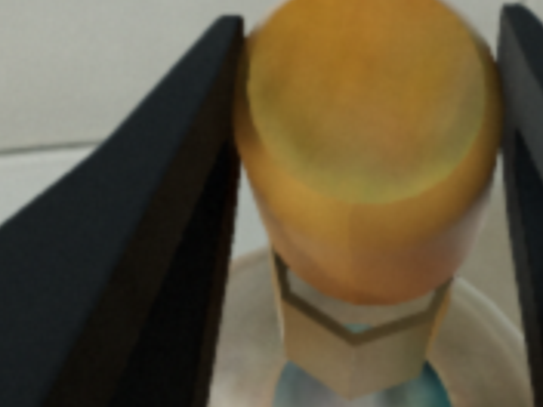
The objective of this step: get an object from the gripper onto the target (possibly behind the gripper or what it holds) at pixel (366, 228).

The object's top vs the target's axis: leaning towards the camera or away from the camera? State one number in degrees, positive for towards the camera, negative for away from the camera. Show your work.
Lower end at [372, 172]
20 mm back along its center line: [377, 110]
If it were straight, that would be at [378, 102]
The difference has a component of 8.1 px towards the camera
At about 7.47 px/mm, that's 8.1 / 7.47 = 1.1 mm
Its top leans asin(1.1 / 20) = 3° that way, so its lower end points away from the camera
=> 3
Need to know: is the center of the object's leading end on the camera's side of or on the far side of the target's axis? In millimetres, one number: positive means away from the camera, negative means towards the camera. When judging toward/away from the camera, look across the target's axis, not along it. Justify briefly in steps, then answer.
Lower end at [372, 172], target at [366, 228]
Gap along the axis ≈ 3.3 mm
Pushed straight on, it lands at [371, 182]
Its miss has a component of 46.0 px away from the camera
Scale that way ≈ 7.28 px/mm
Offset = 46.0 / 7.28 = 6.3 mm
=> 6.3
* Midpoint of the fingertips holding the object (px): [370, 48]
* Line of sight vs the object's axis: 21°
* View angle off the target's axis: 21°
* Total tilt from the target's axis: 3°
